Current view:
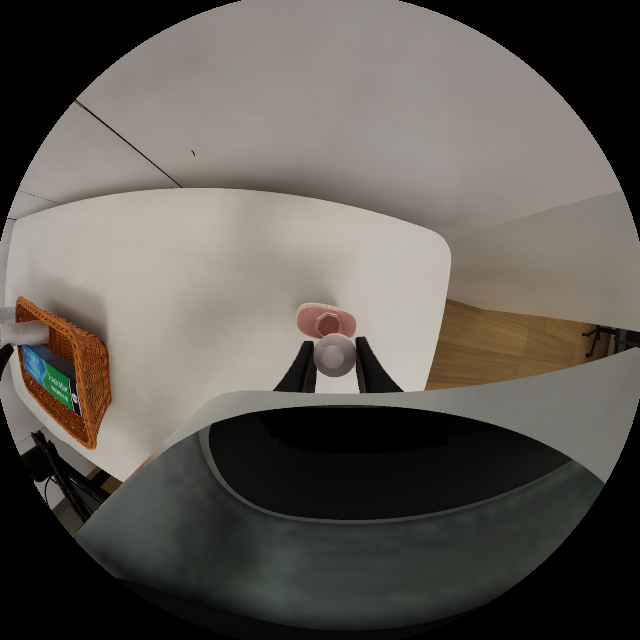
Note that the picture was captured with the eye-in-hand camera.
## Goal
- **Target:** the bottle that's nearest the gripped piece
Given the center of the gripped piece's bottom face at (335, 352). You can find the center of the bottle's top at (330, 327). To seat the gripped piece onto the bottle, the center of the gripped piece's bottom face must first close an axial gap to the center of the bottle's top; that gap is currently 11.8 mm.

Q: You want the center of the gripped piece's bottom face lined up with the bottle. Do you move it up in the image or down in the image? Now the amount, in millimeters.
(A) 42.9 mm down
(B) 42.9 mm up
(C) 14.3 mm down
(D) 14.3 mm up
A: D
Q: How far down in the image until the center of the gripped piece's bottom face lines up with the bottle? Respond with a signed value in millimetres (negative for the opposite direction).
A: -14.3
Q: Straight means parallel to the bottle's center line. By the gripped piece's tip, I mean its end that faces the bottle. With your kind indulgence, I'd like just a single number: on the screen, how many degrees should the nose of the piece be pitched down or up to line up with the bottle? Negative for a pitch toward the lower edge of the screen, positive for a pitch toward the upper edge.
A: +4.2°
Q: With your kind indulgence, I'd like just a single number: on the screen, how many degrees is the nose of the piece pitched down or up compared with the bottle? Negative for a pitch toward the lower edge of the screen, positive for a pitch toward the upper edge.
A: -4.2°
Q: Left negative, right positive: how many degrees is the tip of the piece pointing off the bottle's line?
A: 10.4°
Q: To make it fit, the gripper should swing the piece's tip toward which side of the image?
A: Left
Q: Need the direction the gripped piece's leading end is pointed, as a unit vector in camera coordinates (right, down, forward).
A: [0.12, -0.03, 0.99]
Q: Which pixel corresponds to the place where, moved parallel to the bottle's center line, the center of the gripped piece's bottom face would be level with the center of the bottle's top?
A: (333, 348)
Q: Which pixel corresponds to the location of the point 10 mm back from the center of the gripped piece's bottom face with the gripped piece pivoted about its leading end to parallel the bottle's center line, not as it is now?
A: (337, 356)
